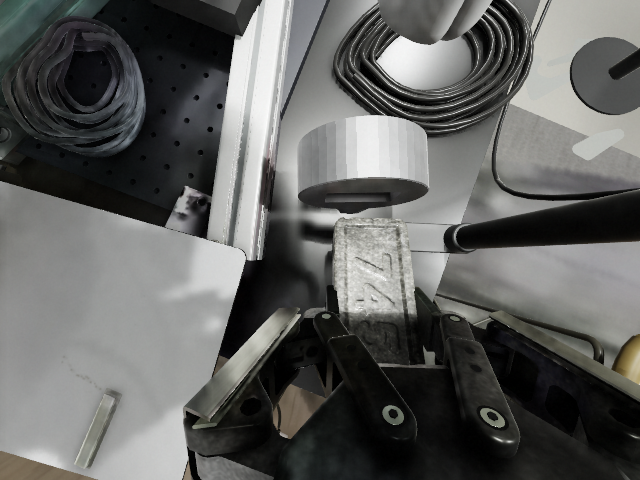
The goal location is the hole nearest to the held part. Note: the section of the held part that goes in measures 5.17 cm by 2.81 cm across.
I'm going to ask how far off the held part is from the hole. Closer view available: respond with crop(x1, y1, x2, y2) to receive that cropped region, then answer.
crop(190, 160, 460, 430)
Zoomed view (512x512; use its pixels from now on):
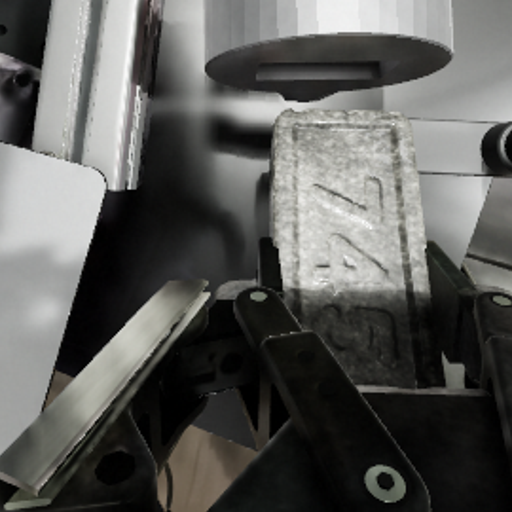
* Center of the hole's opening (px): [323, 71]
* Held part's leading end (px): [335, 123]
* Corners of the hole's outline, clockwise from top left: [256, 63], [403, 60], [380, 78], [255, 80]
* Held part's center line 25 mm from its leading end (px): [339, 182]

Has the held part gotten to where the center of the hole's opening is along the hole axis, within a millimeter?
No
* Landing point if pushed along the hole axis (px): [334, 74]
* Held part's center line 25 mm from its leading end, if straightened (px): [337, 186]
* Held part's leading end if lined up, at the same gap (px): [325, 121]

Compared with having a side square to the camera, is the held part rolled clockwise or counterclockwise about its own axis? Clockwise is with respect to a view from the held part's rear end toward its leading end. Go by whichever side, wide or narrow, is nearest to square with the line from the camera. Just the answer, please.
Clockwise

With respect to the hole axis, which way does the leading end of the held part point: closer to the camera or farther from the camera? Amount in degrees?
21 degrees farther

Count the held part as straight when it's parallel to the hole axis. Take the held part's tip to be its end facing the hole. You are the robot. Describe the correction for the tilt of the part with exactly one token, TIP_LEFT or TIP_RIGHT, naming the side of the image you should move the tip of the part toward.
TIP_RIGHT

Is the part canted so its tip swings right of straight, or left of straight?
Left

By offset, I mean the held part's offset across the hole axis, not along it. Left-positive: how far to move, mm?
3.9 mm

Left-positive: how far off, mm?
-3.9 mm

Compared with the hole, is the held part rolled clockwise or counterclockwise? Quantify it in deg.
1 degree counterclockwise

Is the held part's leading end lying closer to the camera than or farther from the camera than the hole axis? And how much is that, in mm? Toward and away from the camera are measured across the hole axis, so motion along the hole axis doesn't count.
Hard to tell from this view: somewhere between 1.0 mm farther and 15.0 mm farther. A closer look or another angle would help.
